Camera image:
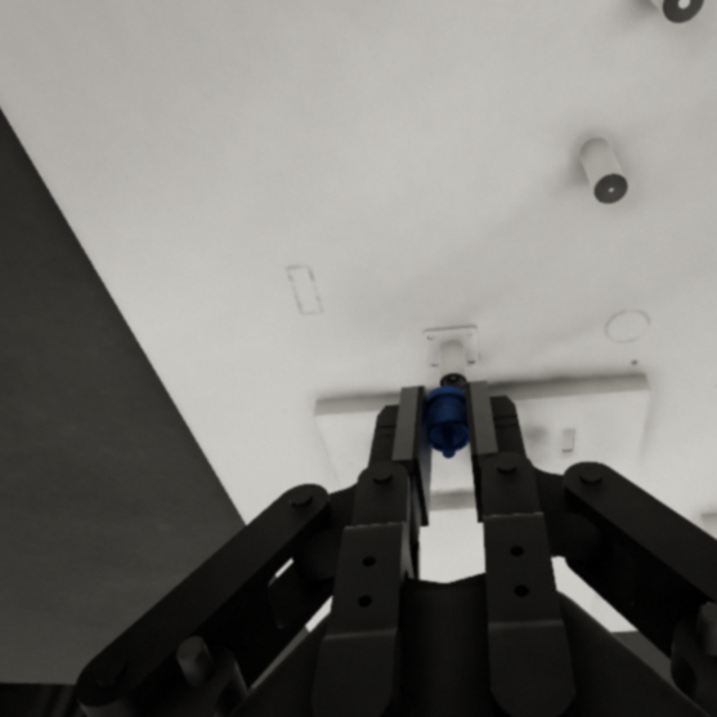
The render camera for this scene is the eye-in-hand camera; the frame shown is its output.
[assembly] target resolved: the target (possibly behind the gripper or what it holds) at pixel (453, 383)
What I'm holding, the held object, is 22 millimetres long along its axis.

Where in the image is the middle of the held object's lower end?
[447, 403]
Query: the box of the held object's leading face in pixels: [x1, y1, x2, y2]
[424, 384, 470, 420]
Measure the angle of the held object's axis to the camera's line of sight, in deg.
40
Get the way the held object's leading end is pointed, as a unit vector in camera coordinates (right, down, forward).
[-0.01, -0.57, 0.82]
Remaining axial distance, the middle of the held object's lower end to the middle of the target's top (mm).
5.2 mm
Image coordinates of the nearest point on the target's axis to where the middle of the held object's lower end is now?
[454, 396]
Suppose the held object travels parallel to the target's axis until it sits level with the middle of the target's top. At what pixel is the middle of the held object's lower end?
[446, 390]
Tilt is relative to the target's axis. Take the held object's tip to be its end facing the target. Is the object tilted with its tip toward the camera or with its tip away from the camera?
It's tilted 9° with its tip away from the camera.
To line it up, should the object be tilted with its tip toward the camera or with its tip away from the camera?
Tilt it 9° with its tip toward the camera.
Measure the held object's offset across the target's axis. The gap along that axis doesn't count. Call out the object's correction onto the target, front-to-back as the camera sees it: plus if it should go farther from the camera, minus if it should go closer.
-3.0 mm
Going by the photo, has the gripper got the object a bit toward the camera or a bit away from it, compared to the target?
A bit away from the camera, 3.0 mm.
